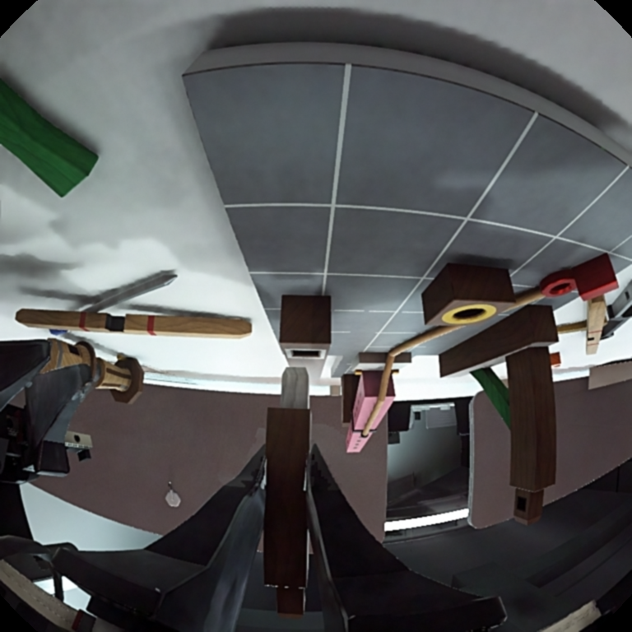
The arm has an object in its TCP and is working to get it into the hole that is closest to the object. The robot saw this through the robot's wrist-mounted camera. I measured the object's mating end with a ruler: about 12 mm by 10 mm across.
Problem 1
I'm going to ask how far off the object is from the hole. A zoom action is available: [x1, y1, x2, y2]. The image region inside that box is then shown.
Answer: [210, 310, 380, 480]
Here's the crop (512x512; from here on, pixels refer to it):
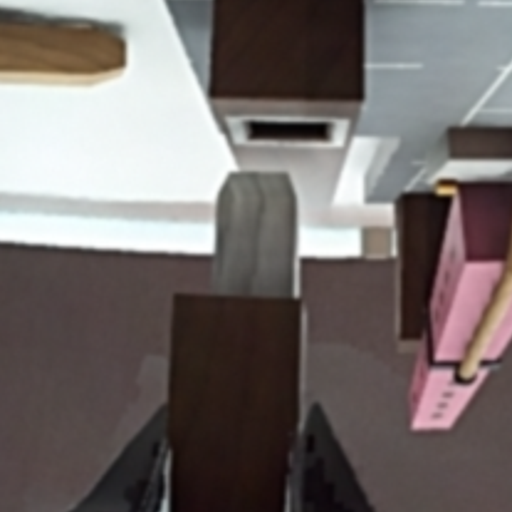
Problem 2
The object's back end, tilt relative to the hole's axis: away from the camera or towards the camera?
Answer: towards
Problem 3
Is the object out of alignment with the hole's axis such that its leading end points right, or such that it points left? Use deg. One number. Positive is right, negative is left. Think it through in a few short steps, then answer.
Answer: Leading end at (261, 180)
30 mm back along its center line: (253, 413)
If it were straight, that would be at (255, 412)
The difference has a component of 2.2 px left
At about 8.04 px/mm, that's 2.2 / 8.04 = 0.3 mm
Its back end leans asin(0.3 / 30) = 1° that way, so its leading end points right
So: 1
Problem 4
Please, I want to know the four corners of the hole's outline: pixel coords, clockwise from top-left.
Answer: (242, 120), (332, 122), (328, 143), (248, 141)
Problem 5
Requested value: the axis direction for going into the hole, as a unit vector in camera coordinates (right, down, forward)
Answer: [0.01, -0.94, 0.33]
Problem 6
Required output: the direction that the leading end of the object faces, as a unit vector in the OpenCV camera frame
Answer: [0.02, -0.92, 0.40]
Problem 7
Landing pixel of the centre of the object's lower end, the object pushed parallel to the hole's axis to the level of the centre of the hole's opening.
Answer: (262, 128)
